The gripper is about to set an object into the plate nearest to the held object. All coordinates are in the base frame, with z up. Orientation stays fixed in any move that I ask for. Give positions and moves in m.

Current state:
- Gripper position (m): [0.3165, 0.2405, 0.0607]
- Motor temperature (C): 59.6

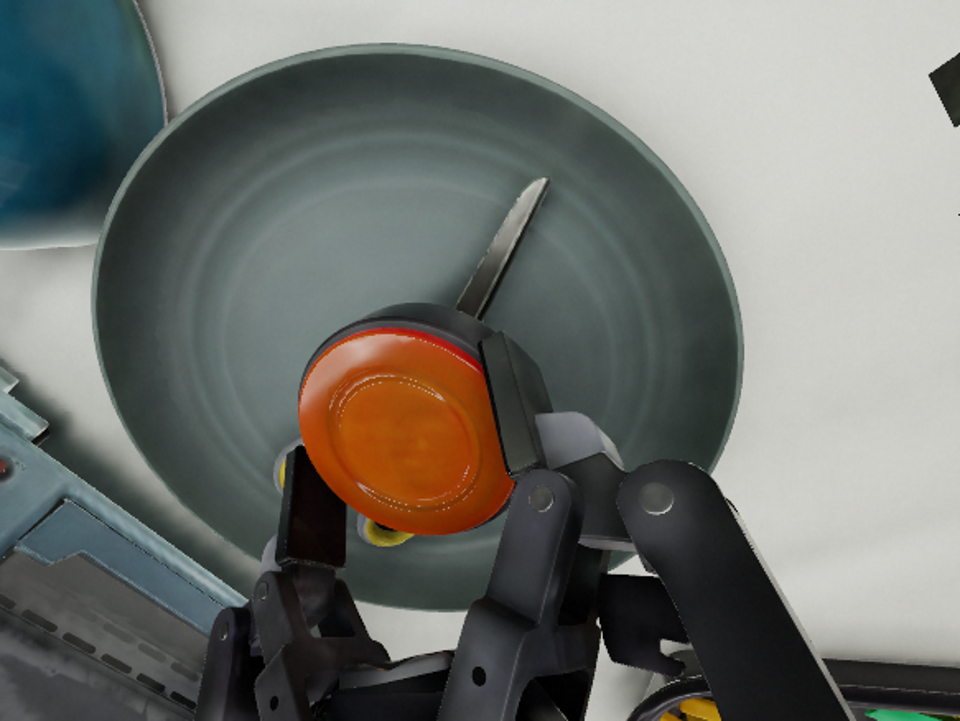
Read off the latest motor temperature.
59.6 C

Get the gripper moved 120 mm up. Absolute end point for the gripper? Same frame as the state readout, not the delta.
[0.3165, 0.2405, 0.1807]
